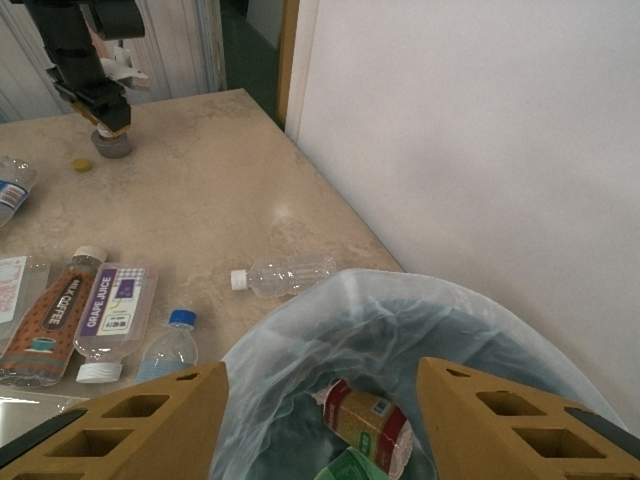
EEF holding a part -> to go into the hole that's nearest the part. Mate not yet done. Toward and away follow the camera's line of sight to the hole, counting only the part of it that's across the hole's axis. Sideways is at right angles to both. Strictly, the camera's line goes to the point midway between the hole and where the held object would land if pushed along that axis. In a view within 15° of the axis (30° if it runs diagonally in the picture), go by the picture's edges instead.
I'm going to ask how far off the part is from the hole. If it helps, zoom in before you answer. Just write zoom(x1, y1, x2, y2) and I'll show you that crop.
zoom(60, 80, 160, 180)
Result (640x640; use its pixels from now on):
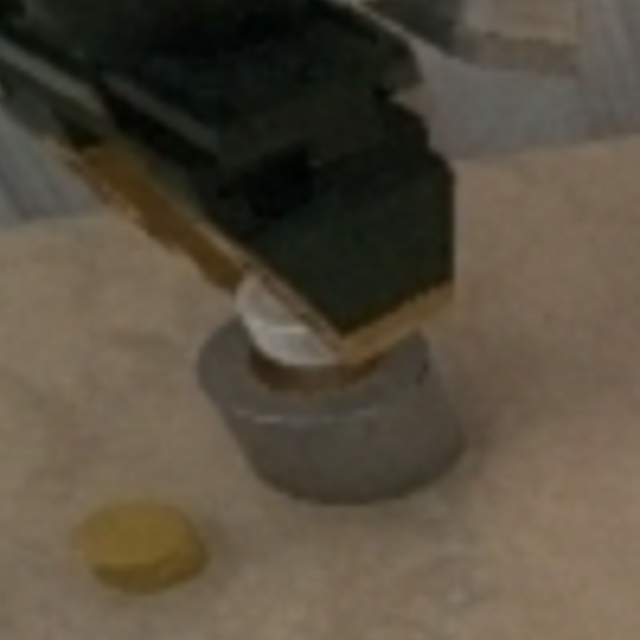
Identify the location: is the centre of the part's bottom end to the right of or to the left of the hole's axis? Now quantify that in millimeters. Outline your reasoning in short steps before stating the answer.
Lower end at (315, 331), hole at (314, 357)
Gap along the axis ≈ 8.9 mm
Pushed straight in, it lands at (328, 356)
Its miss has a component of 13.5 px right
Scale that way ≈ 3.85 px/mm
Offset = 13.5 / 3.85 = 3.5 mm
So: Right, 3.5 mm
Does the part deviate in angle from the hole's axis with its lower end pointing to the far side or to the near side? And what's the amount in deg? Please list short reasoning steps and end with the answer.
If it were straight, the part would be seen about 56° from end-on
It's seen about 52° from end-on
Its upper end leans 56 - 52 = 4° to the near side, so its lower end points to the far side
So: Far side, 4°
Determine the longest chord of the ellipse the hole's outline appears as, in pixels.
134 px
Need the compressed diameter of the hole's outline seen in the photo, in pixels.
70 px
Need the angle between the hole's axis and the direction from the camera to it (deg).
56°
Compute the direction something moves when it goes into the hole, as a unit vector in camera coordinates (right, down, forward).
[-0.20, 0.54, 0.82]
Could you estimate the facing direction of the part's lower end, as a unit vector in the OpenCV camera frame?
[-0.24, 0.49, 0.84]
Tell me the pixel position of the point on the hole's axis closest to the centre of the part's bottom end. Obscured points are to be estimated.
(301, 332)
